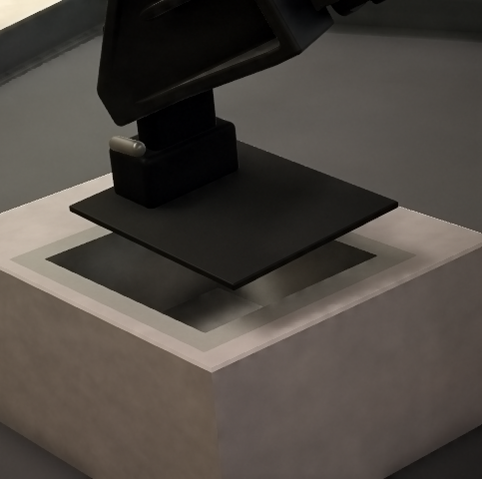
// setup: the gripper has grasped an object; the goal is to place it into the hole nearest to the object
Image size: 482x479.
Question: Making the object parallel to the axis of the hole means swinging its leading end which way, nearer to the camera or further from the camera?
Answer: nearer
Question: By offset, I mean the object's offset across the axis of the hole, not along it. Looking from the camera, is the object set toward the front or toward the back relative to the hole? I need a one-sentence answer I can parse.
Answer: It is set toward the front.
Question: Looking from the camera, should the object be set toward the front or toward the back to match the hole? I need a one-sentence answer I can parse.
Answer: It should be set toward the back.
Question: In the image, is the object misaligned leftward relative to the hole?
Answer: No
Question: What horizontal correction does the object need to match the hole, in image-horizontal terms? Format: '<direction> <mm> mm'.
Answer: left 8 mm
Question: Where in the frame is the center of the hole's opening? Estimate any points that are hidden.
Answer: (207, 257)
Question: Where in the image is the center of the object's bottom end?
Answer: (230, 209)
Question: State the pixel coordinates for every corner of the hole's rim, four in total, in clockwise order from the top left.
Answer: (44, 259), (209, 194), (378, 255), (205, 333)
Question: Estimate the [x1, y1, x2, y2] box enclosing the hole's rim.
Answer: [44, 194, 378, 333]
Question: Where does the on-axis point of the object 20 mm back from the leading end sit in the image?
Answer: (224, 144)
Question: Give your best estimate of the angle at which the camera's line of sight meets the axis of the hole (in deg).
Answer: 66°
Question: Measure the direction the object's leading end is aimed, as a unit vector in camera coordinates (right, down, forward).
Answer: [0.11, 0.88, 0.46]
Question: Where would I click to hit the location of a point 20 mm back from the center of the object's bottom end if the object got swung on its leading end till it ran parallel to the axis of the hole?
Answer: (224, 142)
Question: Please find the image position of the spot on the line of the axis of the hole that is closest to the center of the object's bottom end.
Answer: (202, 208)
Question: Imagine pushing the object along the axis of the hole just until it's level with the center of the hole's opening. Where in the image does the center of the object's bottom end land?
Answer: (235, 258)
